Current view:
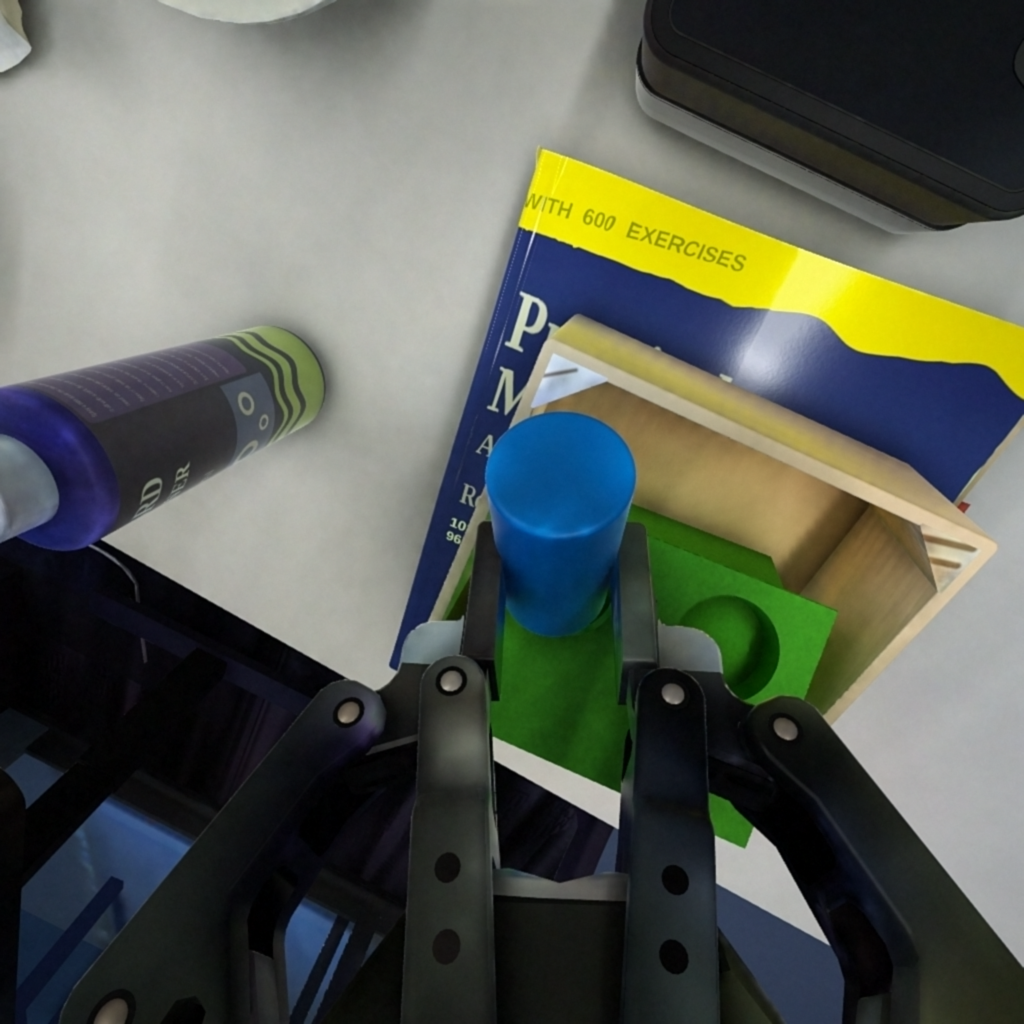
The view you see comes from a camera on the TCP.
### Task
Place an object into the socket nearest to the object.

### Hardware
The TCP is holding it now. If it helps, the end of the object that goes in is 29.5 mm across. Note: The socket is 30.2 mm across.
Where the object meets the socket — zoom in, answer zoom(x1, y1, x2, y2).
zoom(380, 370, 780, 770)
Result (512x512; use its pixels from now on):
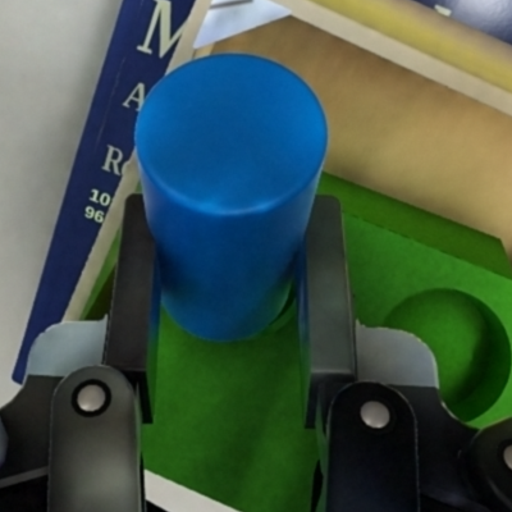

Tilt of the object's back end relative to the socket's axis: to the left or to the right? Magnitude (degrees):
1° right

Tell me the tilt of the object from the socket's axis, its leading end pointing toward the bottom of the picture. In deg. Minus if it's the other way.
26

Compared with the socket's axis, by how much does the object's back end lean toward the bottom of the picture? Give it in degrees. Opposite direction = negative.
-26

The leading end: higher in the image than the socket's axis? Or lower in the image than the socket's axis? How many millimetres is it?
0 mm

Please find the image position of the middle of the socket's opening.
(241, 273)

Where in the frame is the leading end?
(223, 277)

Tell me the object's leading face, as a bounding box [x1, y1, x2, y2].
[156, 217, 290, 343]

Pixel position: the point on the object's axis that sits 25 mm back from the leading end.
(225, 226)

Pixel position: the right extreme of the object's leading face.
(291, 278)

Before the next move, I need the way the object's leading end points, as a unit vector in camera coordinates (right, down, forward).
[0.05, 0.49, 0.87]

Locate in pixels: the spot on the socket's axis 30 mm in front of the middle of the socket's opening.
(244, 283)

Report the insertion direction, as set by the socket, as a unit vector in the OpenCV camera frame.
[0.08, 0.06, 1.00]

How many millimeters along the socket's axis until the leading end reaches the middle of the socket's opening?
Unclear when looking along the axis: about 0 to 18 mm. A look from the side would settle it.

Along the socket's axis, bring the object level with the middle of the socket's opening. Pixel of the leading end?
(223, 275)

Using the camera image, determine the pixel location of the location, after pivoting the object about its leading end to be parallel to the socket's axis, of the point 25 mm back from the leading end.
(222, 286)
